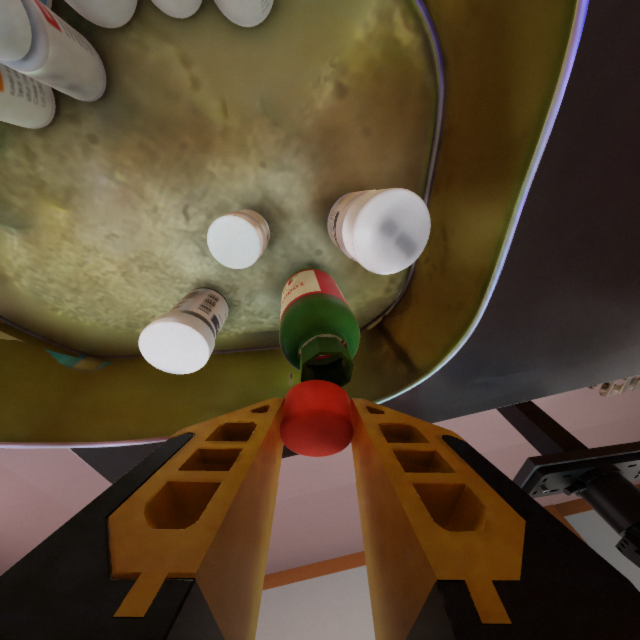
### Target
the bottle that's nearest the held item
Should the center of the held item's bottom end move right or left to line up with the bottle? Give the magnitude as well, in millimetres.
Right, 6.1 mm
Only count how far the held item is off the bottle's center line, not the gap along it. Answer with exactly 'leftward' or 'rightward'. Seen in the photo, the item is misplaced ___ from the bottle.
leftward
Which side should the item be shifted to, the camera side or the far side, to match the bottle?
The camera side, 12.8 mm.
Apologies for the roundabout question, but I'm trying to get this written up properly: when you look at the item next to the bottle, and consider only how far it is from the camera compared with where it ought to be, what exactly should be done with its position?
Move it closer to the camera
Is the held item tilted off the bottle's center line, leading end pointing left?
No
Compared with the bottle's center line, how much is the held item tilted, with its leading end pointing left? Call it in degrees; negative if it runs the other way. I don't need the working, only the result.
-7.1
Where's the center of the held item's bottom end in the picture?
(316, 403)
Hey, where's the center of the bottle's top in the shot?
(326, 373)
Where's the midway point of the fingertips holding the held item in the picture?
(318, 408)
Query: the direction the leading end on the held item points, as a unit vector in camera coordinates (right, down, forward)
[0.00, -0.48, 0.88]
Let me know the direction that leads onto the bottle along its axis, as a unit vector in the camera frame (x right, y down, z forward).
[-0.12, -0.46, 0.88]
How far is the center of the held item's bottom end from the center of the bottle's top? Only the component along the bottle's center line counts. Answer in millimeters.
2.6 mm
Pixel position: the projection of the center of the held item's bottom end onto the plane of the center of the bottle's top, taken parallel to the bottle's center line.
(316, 398)
